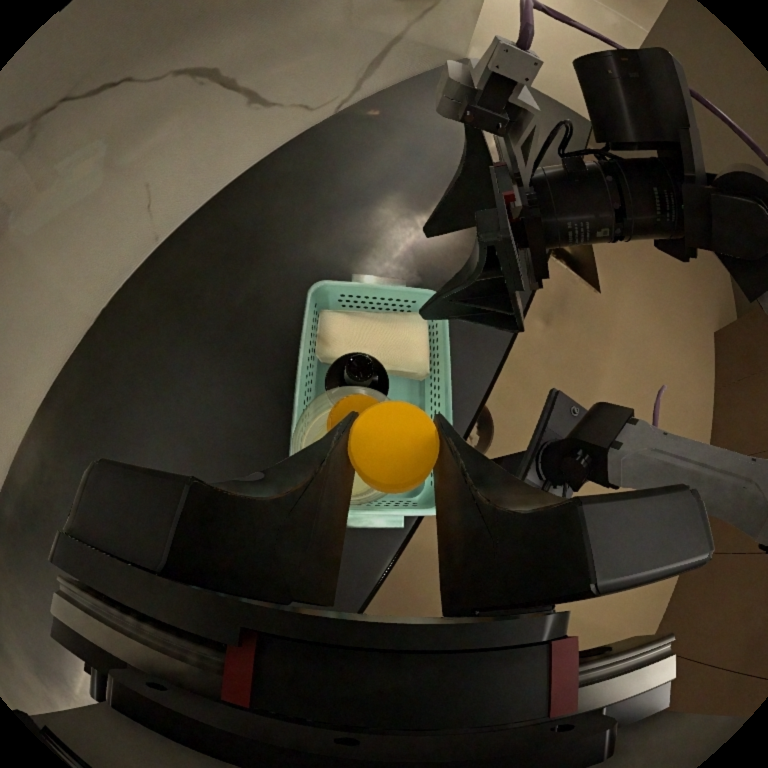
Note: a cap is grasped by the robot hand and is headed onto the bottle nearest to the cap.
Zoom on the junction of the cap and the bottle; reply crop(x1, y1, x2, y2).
crop(280, 360, 500, 580)
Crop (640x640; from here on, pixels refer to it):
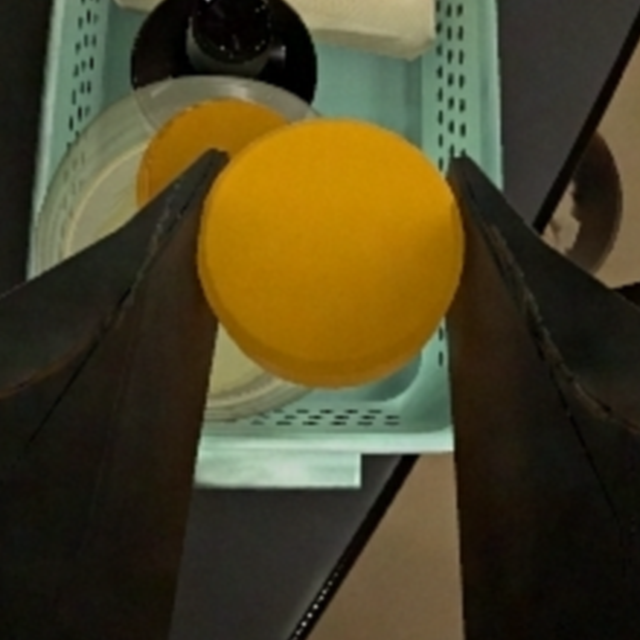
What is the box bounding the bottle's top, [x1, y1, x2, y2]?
[147, 99, 316, 265]
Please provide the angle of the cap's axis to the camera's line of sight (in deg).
14°
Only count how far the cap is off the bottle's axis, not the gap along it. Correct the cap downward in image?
No
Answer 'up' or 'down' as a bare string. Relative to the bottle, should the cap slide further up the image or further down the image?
up
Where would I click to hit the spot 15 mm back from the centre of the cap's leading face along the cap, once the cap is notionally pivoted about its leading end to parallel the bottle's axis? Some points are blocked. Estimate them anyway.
(351, 256)
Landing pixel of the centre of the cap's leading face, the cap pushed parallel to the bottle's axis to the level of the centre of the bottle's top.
(307, 284)
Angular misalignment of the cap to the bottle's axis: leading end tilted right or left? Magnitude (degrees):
right, 10°
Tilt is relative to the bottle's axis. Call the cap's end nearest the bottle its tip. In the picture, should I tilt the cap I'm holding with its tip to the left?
Yes
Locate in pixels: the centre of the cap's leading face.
(331, 269)
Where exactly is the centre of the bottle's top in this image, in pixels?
(232, 180)
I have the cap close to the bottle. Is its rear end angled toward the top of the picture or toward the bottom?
Top
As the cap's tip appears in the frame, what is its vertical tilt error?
Tip tilted down
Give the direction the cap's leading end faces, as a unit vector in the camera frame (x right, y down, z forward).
[0.04, 0.43, 0.90]
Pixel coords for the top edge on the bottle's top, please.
(233, 98)
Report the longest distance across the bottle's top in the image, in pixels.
171 px
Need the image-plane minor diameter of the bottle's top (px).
164 px
